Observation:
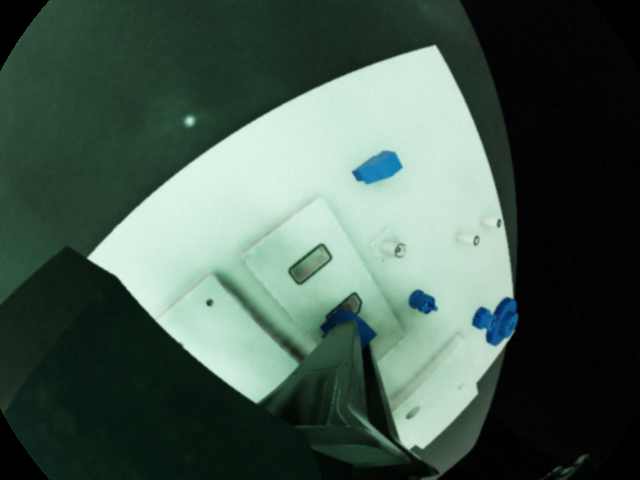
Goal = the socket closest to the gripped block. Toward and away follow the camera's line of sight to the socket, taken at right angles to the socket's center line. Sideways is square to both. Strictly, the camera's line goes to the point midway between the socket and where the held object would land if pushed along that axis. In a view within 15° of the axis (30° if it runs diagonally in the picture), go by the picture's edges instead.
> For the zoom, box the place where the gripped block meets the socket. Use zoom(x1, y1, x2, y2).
zoom(280, 270, 380, 370)
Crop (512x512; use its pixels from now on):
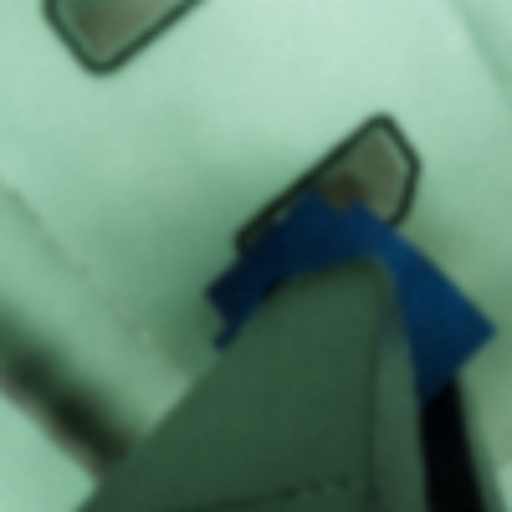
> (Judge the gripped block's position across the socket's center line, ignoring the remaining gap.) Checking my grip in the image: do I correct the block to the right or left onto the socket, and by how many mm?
Right, 8.4 mm
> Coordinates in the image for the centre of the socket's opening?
x=337, y=213
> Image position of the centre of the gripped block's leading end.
x=277, y=259
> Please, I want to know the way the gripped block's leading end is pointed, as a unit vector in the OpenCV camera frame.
[-0.36, -0.16, 0.92]
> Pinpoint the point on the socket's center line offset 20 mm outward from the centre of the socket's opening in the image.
x=429, y=293
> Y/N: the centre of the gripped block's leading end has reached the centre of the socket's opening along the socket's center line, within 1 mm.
Yes
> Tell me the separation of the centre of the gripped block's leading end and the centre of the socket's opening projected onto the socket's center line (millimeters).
0.2 mm
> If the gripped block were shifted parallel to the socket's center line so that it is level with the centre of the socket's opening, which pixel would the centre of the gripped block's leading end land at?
x=276, y=259
